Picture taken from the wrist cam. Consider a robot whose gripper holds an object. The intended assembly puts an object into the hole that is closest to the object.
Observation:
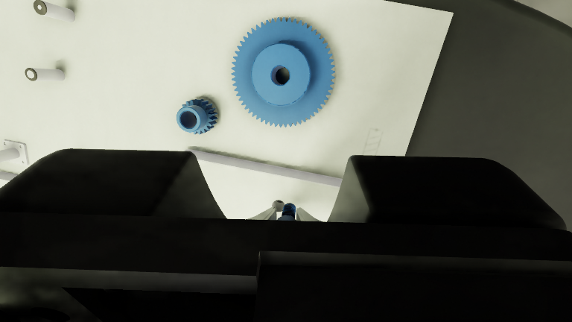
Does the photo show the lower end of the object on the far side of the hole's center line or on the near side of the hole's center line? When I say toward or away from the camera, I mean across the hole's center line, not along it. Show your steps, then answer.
Leading end at (289, 208), hole at (278, 206)
Gap along the axis ≈ 8.7 mm
Pushed straight in, it lands at (290, 202)
Its miss has a component of 6.2 px to the near side
Scale that way ≈ 1.31 px/mm
Offset = 6.2 / 1.31 = 4.7 mm
Answer: Near side
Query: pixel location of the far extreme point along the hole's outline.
(277, 211)
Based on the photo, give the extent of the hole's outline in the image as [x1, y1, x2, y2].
[272, 200, 284, 211]
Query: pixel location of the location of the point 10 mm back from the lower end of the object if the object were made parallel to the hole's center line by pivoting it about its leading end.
(288, 216)
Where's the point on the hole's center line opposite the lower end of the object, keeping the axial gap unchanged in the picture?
(277, 212)
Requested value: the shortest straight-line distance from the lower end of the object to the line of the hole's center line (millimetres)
9.0
